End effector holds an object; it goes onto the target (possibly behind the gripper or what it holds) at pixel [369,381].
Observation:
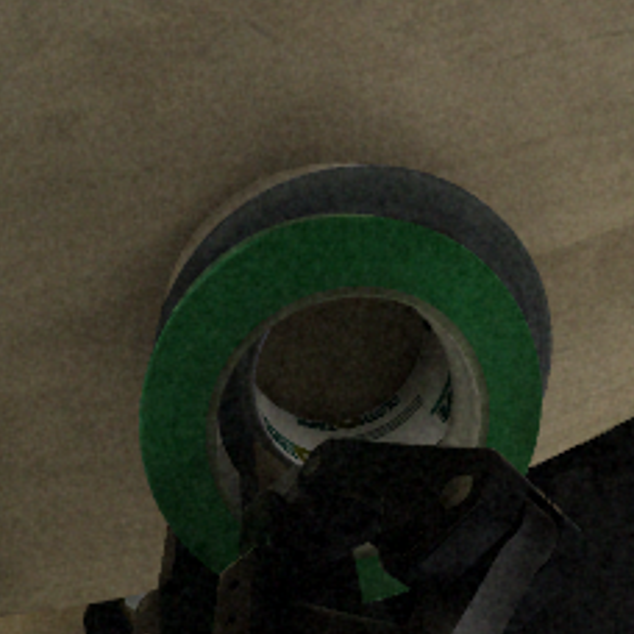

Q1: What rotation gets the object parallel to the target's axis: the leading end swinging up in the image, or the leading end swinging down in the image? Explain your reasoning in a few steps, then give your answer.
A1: Leading end at (338, 404)
20 mm back along its center line: (352, 428)
If it were straight, that would be at (355, 433)
The difference has a component of 5.1 px up in the image
At about 3.16 px/mm, that's 5.1 / 3.16 = 1.6 mm
Its back end leans asin(1.6 / 20) = 5° that way, so its leading end points down in the image
So: up
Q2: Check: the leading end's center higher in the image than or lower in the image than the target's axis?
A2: lower
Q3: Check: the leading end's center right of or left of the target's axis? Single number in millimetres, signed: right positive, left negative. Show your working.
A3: Leading end at (338, 404), target at (369, 381)
Gap along the axis ≈ 8.1 mm
Pushed straight on, it lands at (333, 395)
Its miss has a component of 36.9 px left
Scale that way ≈ 3.02 px/mm
Offset = 36.9 / 3.02 = 12.2 mm
So: -12.2
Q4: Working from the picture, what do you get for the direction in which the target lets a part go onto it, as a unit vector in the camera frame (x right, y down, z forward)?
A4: [-0.28, -0.12, 0.95]
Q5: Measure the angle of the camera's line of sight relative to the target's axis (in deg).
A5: 27 degrees
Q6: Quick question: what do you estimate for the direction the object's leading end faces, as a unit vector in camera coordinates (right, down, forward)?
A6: [-0.25, -0.04, 0.97]
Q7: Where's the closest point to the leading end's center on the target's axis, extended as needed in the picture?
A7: (377, 390)
